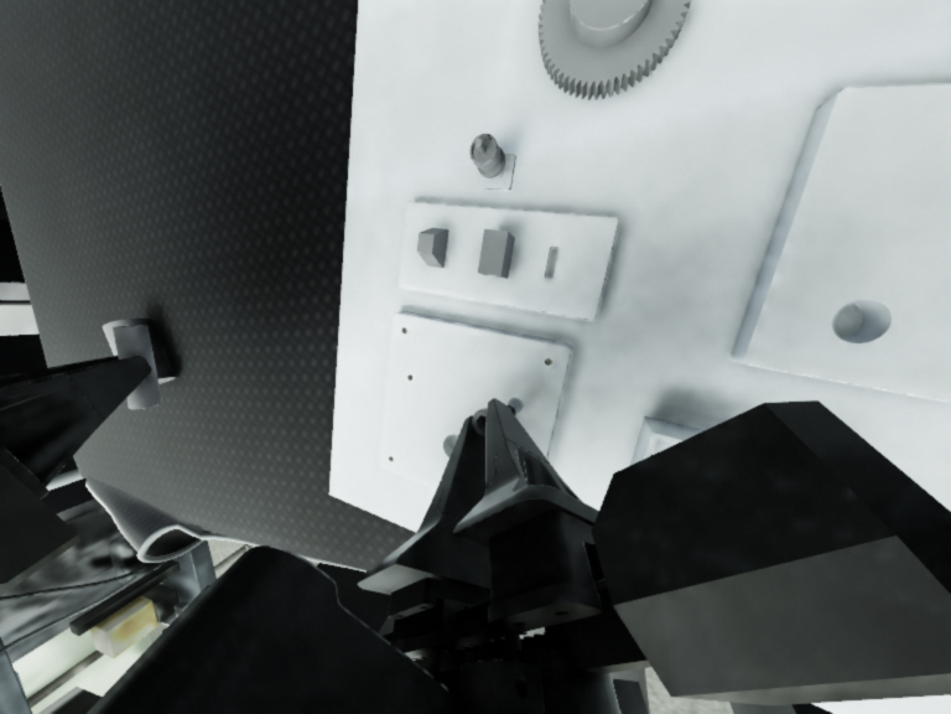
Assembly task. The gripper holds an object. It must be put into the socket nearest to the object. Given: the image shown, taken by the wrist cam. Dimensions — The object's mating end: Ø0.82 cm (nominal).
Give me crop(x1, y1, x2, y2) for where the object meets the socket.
crop(440, 330, 570, 460)
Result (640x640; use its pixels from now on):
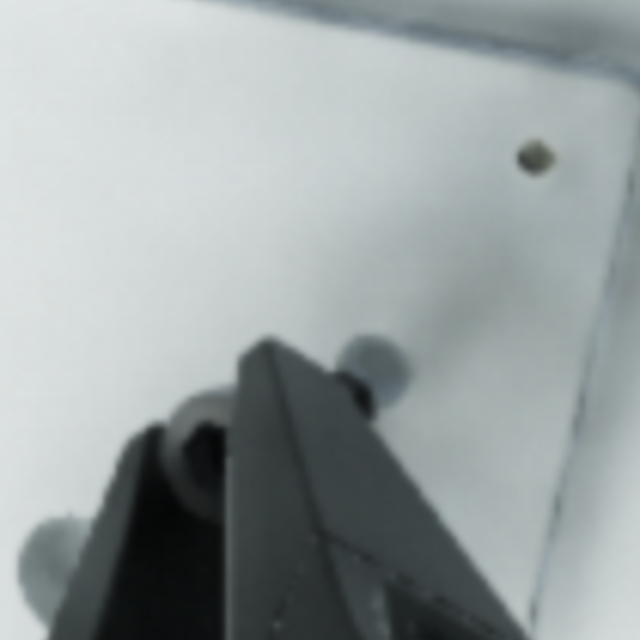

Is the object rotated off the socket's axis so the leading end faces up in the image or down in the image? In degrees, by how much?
down, 6°

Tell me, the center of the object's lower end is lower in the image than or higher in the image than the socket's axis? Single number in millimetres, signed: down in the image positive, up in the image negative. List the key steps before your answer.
Leading end at (343, 406), socket at (372, 372)
Gap along the axis ≈ 7.1 mm
Pushed straight in, it lands at (357, 386)
Its miss has a component of 16.0 px down in the image
Scale that way ≈ 8.18 px/mm
Offset = 16.0 / 8.18 = 2.0 mm
=> 2.0

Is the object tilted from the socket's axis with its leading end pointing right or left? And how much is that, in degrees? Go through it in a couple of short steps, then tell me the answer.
Leading end at (343, 406)
20 mm back along its center line: (255, 441)
If it were straight, that would be at (299, 470)
The difference has a component of 46.8 px left
At about 9.6 px/mm, that's 46.8 / 9.6 = 4.9 mm
Its rear end leans asin(4.9 / 20) = 14° that way, so its leading end points right
=> right, 14°

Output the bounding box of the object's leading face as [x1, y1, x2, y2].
[311, 370, 376, 442]

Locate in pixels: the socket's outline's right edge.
(410, 376)

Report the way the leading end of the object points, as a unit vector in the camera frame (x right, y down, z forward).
[0.55, -0.03, 0.84]
